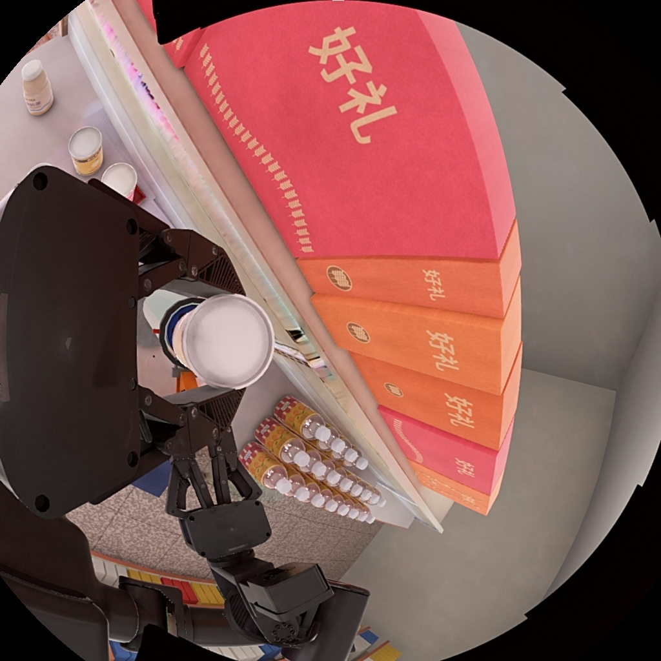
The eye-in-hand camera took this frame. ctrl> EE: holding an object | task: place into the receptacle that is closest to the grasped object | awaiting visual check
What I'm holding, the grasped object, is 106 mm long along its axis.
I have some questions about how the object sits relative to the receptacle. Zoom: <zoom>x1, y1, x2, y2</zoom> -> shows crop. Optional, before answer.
<zoom>140, 270, 280, 410</zoom>
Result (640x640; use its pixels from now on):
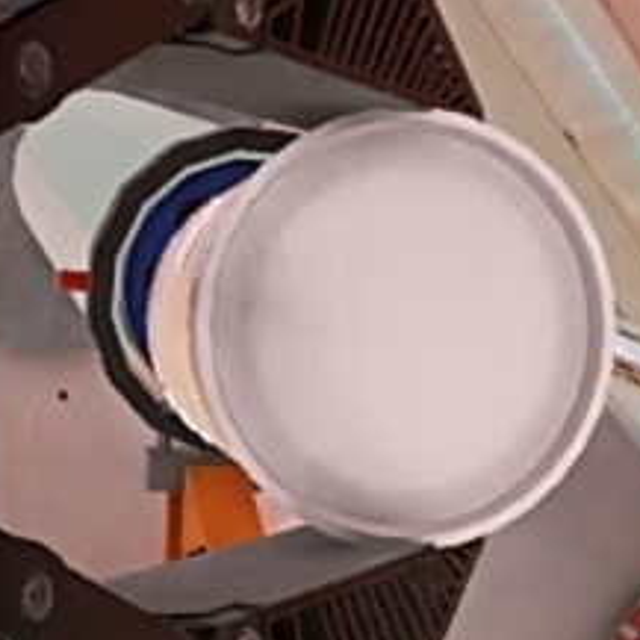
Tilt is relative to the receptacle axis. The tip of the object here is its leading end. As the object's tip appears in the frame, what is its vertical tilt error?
Tip tilted down
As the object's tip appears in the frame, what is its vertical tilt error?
Tip tilted down
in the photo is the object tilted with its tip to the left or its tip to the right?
right
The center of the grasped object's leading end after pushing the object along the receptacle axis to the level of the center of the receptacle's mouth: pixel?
[250, 296]
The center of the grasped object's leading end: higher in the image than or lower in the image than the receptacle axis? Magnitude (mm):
Lower, 1 mm
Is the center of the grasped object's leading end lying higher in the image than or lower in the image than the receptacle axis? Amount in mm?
Lower, 1 mm
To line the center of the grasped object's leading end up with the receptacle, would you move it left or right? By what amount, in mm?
0 mm
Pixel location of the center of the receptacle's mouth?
[248, 294]
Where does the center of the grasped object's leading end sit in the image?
[285, 322]
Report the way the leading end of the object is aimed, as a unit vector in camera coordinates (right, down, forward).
[-0.58, 0.02, 0.81]
